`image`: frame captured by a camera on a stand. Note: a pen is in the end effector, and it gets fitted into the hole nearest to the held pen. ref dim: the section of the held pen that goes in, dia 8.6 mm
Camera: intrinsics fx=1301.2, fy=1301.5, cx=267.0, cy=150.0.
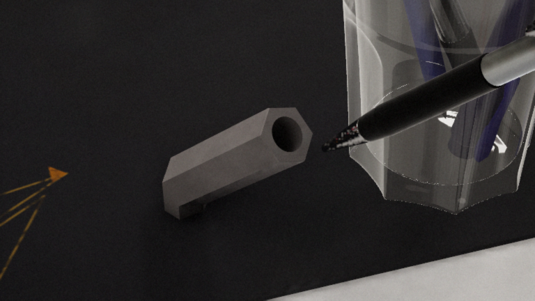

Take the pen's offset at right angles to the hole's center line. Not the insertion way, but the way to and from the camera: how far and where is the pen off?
3 mm too close to the camera

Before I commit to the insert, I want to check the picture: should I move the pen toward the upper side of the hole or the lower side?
Move it toward the upper side in the picture.
